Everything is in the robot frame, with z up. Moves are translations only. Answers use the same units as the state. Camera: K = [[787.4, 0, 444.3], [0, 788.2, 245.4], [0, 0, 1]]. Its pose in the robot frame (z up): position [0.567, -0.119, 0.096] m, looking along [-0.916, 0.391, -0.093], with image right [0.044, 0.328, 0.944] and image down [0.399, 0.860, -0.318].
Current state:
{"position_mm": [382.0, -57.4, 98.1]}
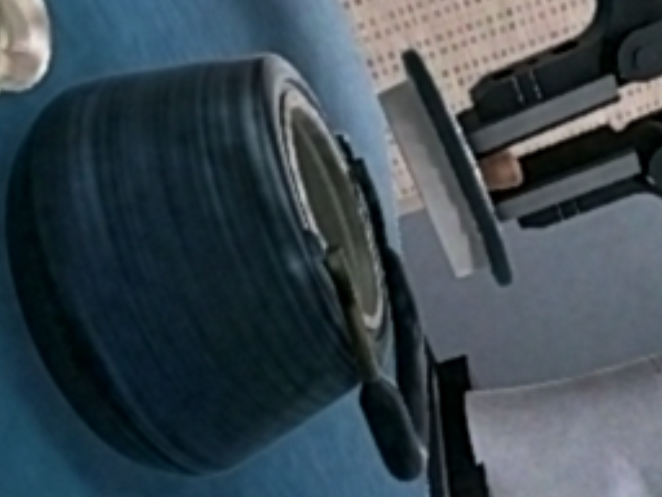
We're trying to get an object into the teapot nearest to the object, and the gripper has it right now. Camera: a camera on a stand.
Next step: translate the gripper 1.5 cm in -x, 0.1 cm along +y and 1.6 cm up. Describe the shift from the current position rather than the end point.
[-15.0, 1.0, 16.0]
